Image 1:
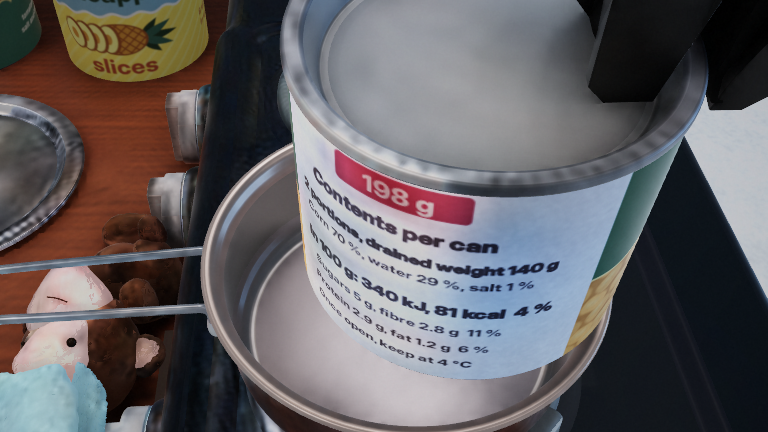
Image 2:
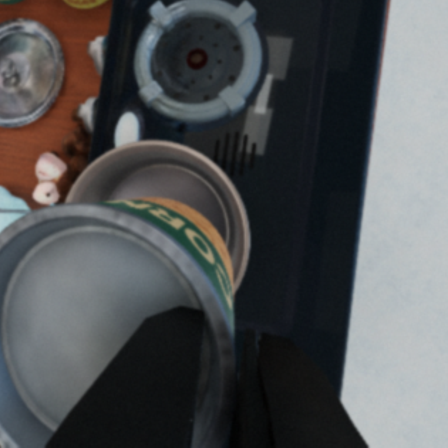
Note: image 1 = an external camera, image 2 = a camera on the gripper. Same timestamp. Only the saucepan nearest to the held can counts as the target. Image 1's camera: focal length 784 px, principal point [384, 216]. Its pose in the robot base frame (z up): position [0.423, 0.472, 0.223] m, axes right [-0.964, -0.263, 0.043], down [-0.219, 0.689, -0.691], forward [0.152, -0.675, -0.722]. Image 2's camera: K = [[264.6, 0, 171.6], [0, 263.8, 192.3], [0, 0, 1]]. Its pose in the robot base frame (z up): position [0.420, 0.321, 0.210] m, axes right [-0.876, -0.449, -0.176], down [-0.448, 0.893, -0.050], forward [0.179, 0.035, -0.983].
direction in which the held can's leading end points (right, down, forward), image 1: [-0.01, 0.63, 0.78]
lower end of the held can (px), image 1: [459, 241]
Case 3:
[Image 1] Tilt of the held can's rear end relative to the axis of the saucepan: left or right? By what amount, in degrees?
left, 1°
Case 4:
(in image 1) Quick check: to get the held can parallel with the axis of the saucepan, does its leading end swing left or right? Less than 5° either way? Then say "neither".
neither
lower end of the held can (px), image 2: [153, 274]
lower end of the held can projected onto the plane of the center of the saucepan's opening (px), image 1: [450, 293]
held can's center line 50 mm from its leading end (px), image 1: [486, 56]
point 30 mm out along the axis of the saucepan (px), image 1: [417, 161]
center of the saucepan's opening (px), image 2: [148, 237]
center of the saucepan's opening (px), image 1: [408, 254]
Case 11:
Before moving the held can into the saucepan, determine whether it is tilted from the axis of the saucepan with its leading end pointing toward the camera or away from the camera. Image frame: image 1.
away
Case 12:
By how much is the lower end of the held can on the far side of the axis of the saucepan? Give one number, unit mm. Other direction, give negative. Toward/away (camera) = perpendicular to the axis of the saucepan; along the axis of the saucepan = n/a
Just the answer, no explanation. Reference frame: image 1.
-9.9
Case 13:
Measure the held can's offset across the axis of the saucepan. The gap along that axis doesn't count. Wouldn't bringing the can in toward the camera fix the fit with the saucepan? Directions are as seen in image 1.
No
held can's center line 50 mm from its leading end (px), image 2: [92, 342]
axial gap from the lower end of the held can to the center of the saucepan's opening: 17.7 mm
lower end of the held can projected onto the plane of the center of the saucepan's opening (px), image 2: [162, 265]
